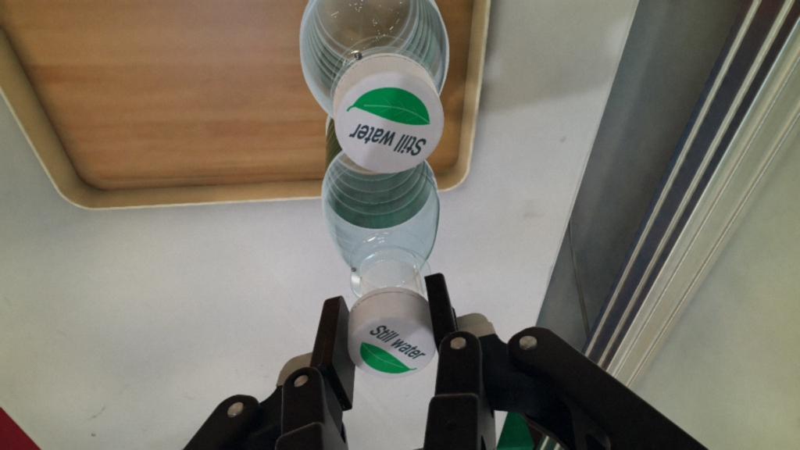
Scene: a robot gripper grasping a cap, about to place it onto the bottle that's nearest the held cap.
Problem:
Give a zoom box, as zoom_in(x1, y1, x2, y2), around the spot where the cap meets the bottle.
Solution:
zoom_in(310, 250, 450, 390)
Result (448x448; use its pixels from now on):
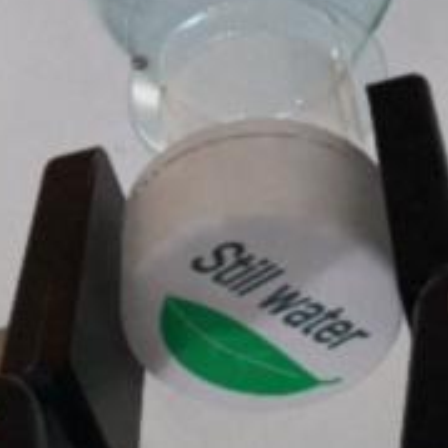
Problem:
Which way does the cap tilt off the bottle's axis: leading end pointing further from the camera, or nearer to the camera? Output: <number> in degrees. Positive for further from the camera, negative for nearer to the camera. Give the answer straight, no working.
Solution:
6.9
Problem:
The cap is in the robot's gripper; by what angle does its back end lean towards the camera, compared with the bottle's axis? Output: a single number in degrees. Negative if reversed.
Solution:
6.9
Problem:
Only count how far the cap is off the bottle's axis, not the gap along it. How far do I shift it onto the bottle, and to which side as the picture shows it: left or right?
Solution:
2 mm to the right
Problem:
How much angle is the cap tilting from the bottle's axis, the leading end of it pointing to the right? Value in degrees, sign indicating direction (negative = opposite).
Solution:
3.2
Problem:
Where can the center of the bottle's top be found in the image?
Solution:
[270, 184]
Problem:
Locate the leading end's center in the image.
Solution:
[260, 223]
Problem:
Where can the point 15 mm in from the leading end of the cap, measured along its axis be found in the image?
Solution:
[263, 317]
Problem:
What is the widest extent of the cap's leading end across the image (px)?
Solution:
273 px
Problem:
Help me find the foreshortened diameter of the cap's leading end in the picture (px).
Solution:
204 px
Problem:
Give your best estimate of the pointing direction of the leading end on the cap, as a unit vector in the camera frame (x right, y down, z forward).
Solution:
[-0.04, -0.51, 0.86]
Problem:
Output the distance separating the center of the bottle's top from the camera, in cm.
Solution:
17.8 cm
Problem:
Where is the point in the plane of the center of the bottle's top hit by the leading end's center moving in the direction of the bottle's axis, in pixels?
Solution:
[255, 183]
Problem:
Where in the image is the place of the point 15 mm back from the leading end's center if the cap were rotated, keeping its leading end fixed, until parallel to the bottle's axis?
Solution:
[272, 327]
